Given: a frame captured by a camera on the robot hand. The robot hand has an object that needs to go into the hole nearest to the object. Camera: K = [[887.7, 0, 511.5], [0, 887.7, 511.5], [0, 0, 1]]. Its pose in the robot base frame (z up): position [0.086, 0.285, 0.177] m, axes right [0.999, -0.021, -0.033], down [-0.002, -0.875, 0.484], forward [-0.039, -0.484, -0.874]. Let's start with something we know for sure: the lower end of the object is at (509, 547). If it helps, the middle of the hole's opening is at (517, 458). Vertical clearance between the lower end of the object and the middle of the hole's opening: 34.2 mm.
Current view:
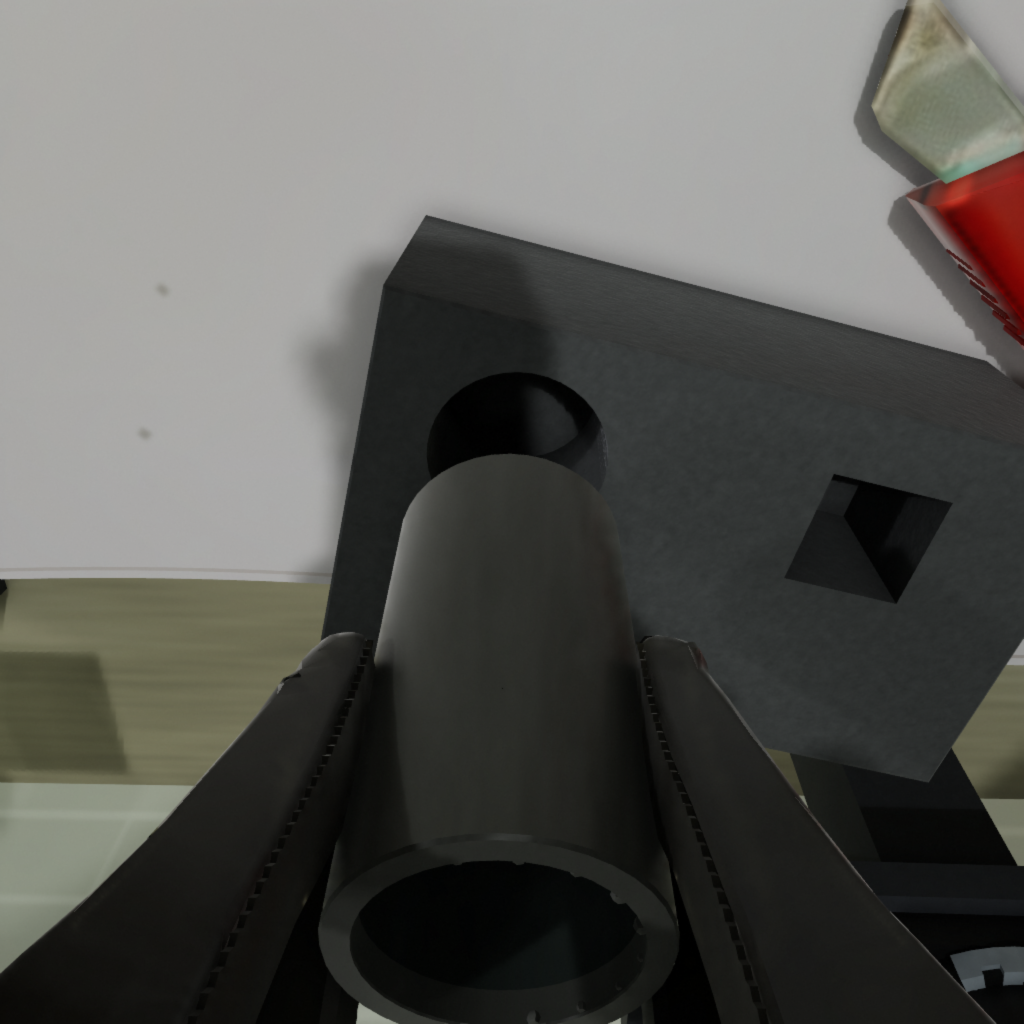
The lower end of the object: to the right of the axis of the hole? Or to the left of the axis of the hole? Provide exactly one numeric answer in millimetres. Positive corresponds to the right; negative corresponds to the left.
-0.3
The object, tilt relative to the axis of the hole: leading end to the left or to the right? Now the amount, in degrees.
left, 1°
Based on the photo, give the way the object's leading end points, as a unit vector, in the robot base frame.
[-0.02, 0.08, -1.00]
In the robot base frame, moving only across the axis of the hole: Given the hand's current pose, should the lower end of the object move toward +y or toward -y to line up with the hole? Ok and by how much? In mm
-y, 4.7 mm
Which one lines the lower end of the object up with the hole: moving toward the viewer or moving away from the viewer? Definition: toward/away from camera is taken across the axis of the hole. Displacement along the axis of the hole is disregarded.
away
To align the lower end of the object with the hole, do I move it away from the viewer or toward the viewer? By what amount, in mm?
away, 4.7 mm
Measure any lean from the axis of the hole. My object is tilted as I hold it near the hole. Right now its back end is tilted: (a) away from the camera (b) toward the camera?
a
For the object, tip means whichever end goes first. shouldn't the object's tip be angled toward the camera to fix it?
no
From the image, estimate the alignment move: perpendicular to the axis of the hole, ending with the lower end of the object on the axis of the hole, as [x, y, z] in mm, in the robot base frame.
[-0.1, -4.7, 0.0]
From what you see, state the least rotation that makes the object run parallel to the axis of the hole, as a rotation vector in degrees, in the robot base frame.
[-4, -1, 0]
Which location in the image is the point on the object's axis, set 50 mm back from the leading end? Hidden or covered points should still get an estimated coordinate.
(498, 950)
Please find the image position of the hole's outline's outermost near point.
(522, 372)
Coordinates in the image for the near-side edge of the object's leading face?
(515, 451)
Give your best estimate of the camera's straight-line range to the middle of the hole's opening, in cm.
13.8 cm
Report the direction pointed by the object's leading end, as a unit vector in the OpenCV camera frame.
[0.01, -0.55, 0.84]
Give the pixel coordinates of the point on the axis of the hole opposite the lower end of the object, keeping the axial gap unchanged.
(509, 580)
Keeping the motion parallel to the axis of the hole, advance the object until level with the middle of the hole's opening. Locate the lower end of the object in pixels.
(517, 430)
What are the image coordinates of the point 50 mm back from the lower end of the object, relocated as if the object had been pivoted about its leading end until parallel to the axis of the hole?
(484, 918)
